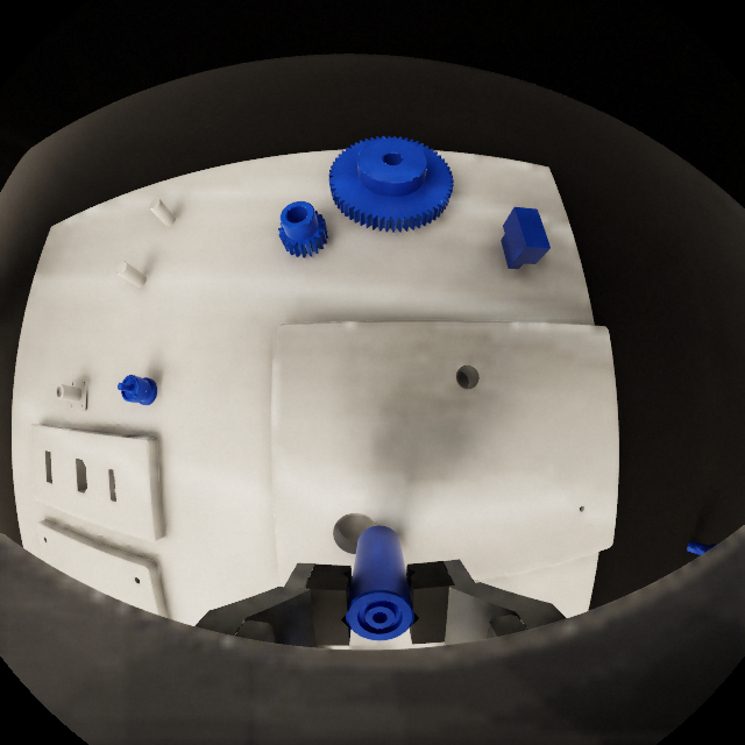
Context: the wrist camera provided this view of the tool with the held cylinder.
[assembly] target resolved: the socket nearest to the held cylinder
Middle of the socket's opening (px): (355, 534)
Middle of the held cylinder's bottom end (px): (379, 544)
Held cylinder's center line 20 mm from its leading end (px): (379, 567)
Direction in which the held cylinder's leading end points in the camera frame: [0.02, 0.14, 0.99]
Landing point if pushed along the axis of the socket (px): (379, 544)
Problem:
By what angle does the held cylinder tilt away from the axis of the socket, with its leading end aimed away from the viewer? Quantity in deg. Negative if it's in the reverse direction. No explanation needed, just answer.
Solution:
-1.0
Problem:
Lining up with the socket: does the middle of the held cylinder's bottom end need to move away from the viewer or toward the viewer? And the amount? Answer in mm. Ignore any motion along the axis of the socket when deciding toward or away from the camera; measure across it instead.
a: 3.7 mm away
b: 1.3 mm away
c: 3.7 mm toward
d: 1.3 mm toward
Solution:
c
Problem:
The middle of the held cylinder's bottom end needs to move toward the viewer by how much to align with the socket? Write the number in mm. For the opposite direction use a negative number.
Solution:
+3.7
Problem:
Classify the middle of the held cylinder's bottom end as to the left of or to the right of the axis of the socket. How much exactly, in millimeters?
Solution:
9.0 mm right
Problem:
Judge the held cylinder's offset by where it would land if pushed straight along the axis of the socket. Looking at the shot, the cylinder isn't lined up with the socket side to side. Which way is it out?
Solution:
Right
